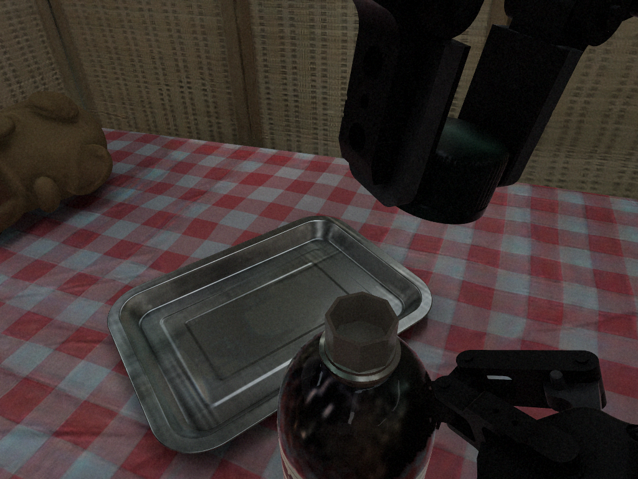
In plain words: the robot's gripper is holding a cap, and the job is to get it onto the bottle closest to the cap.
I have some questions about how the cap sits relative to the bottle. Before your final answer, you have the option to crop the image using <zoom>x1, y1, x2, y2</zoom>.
<zoom>210, 140, 540, 470</zoom>
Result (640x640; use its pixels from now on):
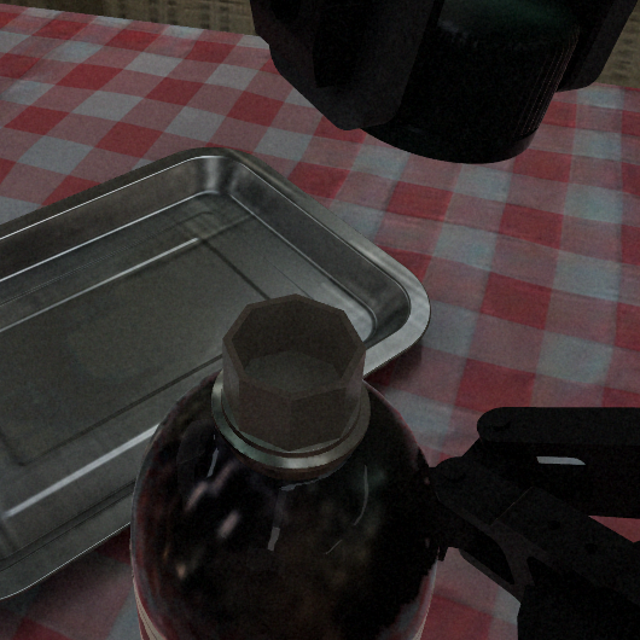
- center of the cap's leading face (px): (427, 104)
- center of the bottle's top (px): (293, 343)
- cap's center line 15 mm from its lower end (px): (462, 6)
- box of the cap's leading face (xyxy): [325, 53, 532, 165]
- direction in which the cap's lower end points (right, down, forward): [-0.15, 0.79, 0.59]
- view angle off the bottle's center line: 43 deg
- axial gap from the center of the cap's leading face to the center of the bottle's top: 45.5 mm
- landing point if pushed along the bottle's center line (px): (392, 329)

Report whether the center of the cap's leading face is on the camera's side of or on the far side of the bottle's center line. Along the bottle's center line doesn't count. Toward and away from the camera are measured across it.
far side

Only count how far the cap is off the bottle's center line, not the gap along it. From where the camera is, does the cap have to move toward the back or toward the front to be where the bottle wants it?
front

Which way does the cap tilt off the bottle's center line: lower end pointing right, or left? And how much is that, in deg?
left, 10 deg

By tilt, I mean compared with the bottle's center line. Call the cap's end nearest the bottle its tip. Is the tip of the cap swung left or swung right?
It's swung left.

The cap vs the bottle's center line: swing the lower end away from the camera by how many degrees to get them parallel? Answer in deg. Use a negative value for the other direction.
2

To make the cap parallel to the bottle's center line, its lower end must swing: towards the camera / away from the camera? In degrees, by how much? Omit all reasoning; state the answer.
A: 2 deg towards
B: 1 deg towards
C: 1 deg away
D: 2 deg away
D

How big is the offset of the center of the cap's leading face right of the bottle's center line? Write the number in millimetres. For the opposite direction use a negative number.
16.5
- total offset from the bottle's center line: 17.7 mm
